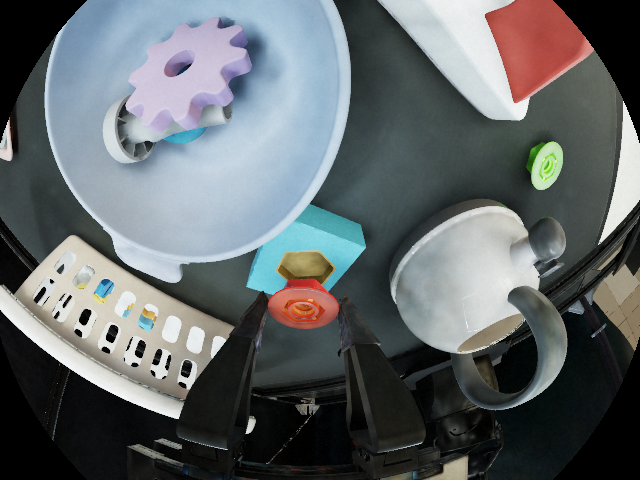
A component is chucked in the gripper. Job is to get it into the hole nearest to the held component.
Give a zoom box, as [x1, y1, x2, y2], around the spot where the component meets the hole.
[250, 230, 360, 340]
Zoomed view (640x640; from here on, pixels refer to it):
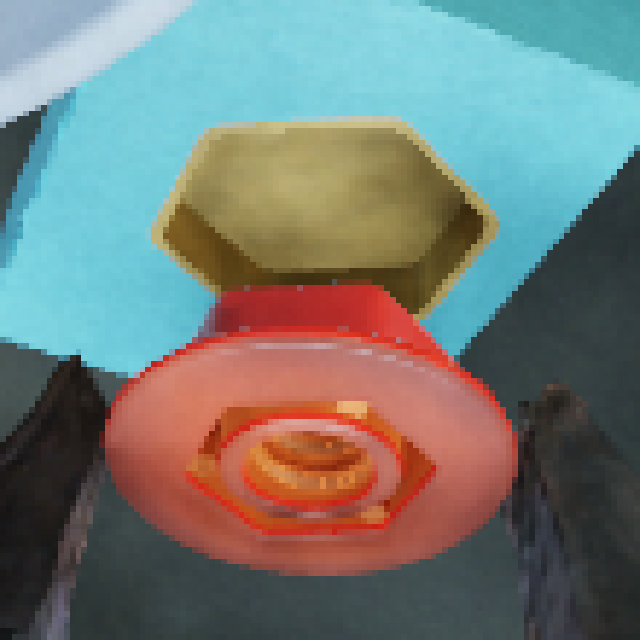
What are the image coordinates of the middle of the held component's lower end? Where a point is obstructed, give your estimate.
(314, 369)
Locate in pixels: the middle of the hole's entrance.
(323, 232)
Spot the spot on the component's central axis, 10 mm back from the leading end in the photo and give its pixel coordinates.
(310, 454)
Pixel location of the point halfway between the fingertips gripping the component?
(315, 383)
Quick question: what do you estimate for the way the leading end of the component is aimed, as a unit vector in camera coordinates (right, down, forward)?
[-0.01, -0.60, 0.80]
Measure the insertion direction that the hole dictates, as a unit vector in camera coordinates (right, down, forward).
[-0.01, -0.66, 0.75]
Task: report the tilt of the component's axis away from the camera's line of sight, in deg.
50
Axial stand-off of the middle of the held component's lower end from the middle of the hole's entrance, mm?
17.4 mm
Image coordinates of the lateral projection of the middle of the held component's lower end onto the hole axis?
(317, 369)
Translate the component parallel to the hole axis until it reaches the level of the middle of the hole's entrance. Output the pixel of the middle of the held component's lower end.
(319, 232)
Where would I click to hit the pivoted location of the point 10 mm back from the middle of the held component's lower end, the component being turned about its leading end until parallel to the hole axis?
(311, 459)
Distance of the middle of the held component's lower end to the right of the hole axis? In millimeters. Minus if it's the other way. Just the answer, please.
-0.3
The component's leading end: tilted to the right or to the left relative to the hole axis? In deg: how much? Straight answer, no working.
1° right
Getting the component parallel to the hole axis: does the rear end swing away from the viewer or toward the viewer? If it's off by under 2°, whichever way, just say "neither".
Away
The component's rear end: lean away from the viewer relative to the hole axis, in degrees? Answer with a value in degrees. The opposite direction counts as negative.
-4
